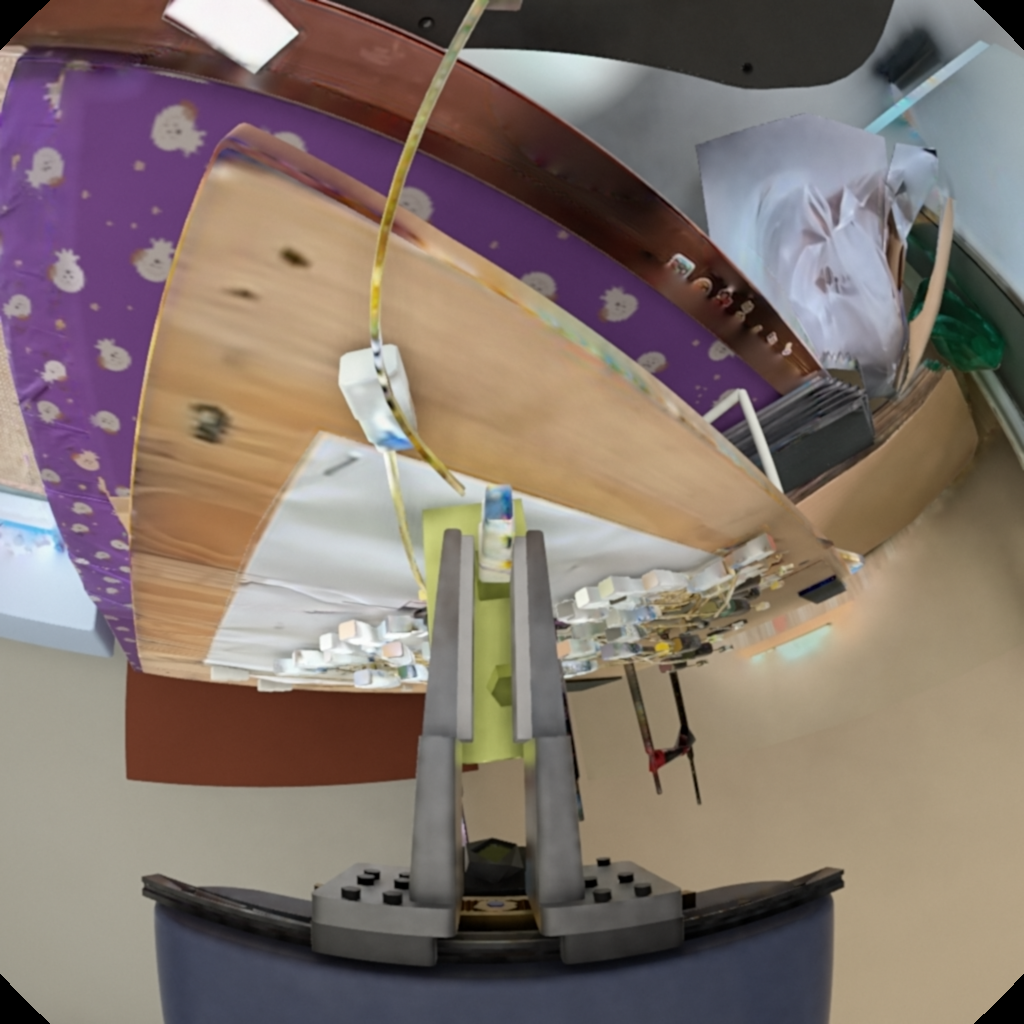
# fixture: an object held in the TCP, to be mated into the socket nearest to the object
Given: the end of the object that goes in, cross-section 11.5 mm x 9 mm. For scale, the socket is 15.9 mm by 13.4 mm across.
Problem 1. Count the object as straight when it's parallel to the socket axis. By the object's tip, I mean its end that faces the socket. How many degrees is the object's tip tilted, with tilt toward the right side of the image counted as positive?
-4°
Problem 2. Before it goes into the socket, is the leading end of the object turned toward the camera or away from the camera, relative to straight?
toward
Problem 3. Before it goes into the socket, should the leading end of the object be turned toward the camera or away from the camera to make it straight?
away
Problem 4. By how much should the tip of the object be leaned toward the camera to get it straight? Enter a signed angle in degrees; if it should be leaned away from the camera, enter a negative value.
-4°
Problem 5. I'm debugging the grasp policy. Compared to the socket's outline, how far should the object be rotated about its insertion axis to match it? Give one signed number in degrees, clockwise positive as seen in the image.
-5°
